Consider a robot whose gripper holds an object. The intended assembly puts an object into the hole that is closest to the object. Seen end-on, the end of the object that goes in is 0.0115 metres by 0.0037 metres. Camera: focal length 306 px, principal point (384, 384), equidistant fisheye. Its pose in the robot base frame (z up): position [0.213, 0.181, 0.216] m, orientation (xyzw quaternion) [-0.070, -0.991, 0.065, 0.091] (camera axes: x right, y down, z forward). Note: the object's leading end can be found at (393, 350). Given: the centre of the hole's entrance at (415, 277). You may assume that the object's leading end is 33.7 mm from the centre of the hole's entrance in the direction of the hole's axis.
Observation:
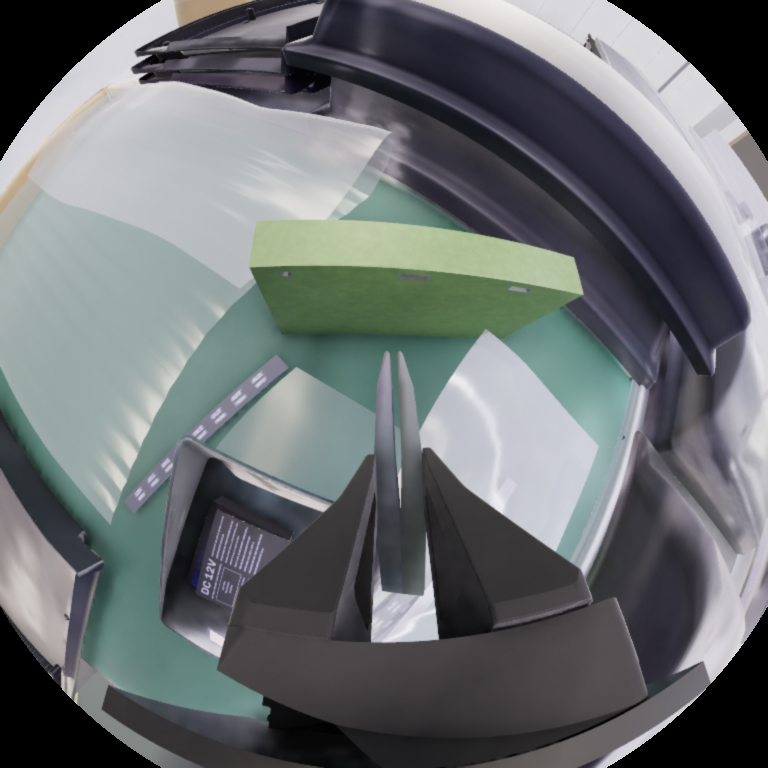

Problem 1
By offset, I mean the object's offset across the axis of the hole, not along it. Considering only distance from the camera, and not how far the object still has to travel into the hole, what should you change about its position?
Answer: Move it farther from the camera
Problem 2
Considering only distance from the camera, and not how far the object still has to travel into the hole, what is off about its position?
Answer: It is too close to the camera
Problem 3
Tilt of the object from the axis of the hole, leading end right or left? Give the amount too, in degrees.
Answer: 1° left
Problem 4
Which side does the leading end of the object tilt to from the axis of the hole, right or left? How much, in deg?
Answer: 1° left
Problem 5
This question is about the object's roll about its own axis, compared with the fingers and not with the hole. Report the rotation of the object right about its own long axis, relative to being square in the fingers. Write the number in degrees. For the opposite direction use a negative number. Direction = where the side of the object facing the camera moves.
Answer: -11
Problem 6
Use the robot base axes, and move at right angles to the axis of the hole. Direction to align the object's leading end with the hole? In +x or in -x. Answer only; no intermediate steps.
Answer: -x
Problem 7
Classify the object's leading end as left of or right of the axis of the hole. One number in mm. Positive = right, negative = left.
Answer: -11.0
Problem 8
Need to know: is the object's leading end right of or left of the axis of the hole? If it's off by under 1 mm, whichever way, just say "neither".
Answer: left
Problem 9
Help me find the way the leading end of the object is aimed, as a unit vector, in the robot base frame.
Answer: [-0.12, -0.99, -0.04]
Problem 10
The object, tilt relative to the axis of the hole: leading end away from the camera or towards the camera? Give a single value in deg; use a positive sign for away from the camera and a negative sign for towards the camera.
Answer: 2
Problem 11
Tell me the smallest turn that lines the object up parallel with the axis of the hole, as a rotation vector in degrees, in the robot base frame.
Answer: [-2, 0, 0]
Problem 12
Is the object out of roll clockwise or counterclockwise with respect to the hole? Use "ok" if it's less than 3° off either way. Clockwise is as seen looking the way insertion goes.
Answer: counterclockwise
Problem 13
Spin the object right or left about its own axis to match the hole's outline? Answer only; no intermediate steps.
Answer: right
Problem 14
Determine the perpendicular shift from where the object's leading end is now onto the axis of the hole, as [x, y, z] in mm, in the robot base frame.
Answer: [-11.1, 1.3, 0.8]
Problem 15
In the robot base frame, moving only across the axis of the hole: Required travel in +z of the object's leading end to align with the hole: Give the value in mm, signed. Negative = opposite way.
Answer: 0.8
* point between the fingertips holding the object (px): (398, 463)
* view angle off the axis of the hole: 62°
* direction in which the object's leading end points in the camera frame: [-0.04, -0.98, 0.17]
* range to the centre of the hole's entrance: 13.9 cm
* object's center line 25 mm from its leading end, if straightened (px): (395, 411)
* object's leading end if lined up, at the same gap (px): (420, 350)
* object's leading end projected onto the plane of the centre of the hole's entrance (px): (389, 276)
